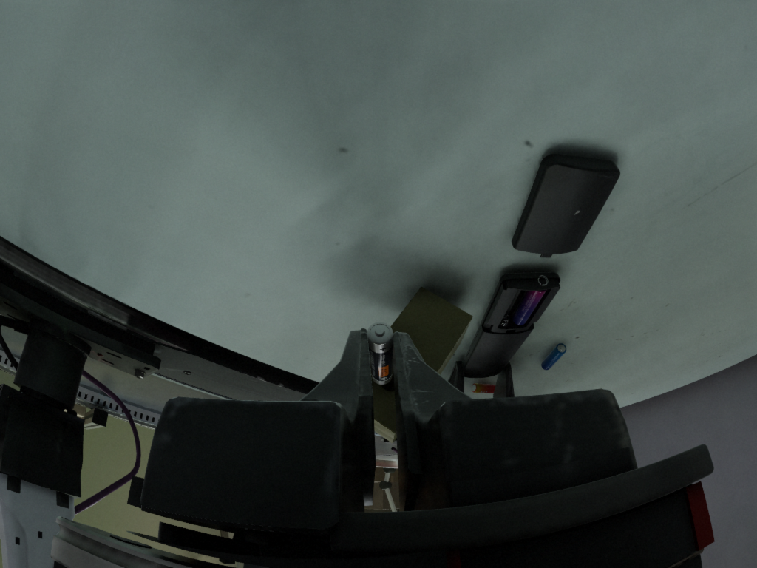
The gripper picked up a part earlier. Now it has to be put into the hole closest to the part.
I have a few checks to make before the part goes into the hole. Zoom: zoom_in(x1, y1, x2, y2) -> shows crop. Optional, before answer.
zoom_in(340, 330, 440, 430)
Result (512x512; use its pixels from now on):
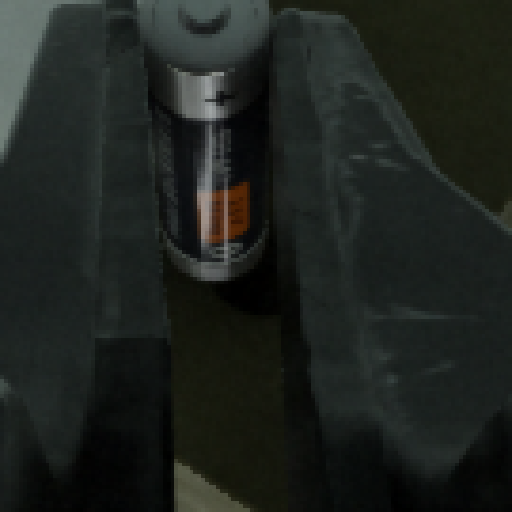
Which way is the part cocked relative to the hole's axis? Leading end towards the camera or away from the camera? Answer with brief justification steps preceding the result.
Leading end at (215, 235)
30 mm back along its center line: (208, 90)
If it were straight, that would be at (214, 117)
The difference has a component of 27.2 px away from the camera
At about 11.36 px/mm, that's 27.2 / 11.36 = 2.4 mm
Its tail end leans asin(2.4 / 30) = 5° that way, so its leading end points towards the camera
Final answer: towards
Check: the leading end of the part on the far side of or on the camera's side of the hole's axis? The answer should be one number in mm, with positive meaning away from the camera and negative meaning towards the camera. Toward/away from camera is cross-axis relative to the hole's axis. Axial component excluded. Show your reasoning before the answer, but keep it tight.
Leading end at (215, 235), hole at (265, 254)
Gap along the axis ≈ 6.9 mm
Pushed straight in, it lands at (215, 257)
Its miss has a component of 4.2 px towards the camera
Scale that way ≈ 9.53 px/mm
Offset = 4.2 / 9.53 = 0.4 mm
Final answer: -0.4
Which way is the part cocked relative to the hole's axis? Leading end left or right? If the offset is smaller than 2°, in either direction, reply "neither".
neither
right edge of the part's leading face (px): (267, 236)
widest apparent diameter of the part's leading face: 106 px
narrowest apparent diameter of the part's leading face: 96 px
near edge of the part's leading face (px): (212, 283)
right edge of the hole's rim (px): (329, 256)
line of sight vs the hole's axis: 18°
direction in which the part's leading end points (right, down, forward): [0.03, 0.61, 0.79]
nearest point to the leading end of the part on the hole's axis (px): (267, 232)
